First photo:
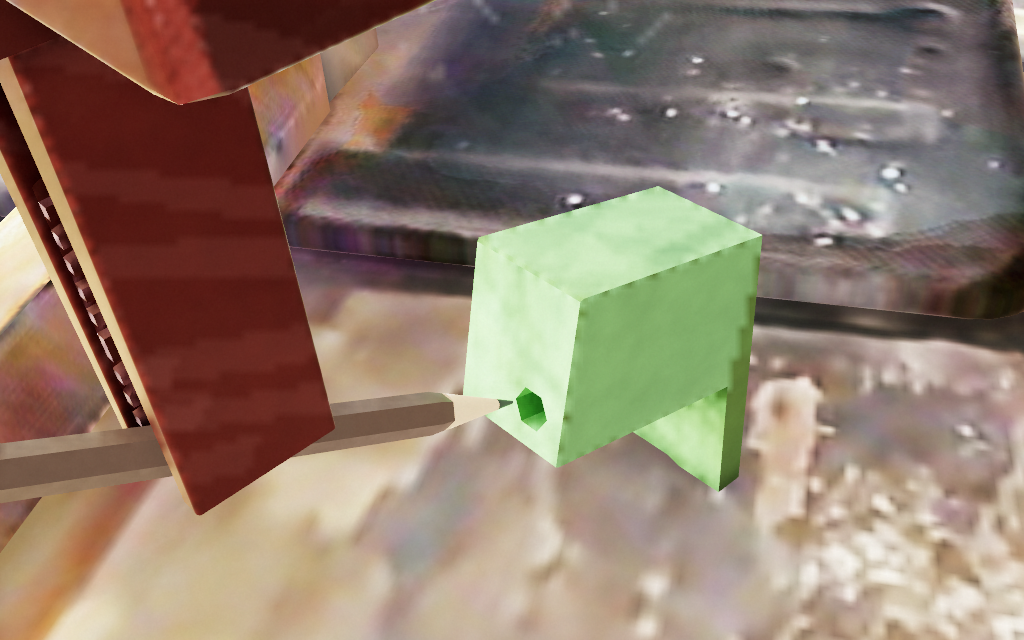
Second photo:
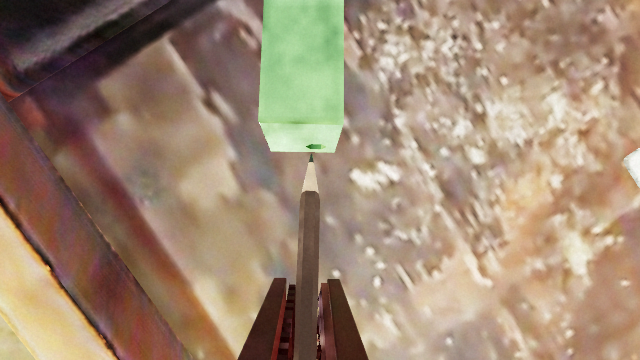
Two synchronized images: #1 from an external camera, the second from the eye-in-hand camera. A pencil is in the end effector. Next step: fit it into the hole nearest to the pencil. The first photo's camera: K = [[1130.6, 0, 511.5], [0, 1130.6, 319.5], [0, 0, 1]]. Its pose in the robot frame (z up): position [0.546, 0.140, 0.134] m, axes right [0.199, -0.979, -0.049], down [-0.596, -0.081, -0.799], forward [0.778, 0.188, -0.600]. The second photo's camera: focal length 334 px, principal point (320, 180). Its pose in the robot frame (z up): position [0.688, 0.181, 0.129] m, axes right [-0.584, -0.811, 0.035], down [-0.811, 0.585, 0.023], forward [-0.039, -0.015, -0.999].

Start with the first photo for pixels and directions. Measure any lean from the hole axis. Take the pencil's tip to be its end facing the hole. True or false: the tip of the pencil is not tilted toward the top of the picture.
True

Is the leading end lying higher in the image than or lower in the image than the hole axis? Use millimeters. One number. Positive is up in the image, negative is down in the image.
2

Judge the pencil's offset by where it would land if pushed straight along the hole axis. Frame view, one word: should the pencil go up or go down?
down

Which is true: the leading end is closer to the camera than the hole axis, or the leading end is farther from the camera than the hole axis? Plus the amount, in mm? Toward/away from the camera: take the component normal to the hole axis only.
0 mm

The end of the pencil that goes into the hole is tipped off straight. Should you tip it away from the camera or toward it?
toward
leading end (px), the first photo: (511, 402)
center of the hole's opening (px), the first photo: (531, 409)
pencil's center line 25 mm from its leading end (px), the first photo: (401, 417)
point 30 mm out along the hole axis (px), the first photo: (395, 467)
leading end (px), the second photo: (311, 153)
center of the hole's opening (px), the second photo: (316, 146)
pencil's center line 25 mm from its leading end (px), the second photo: (309, 217)
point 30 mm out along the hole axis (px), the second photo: (314, 225)
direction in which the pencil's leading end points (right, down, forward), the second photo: [0.02, -0.92, 0.40]
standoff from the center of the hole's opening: 3 mm
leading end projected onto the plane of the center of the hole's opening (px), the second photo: (311, 145)
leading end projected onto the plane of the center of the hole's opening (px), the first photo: (525, 396)

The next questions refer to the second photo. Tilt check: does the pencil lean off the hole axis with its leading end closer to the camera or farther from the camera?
farther
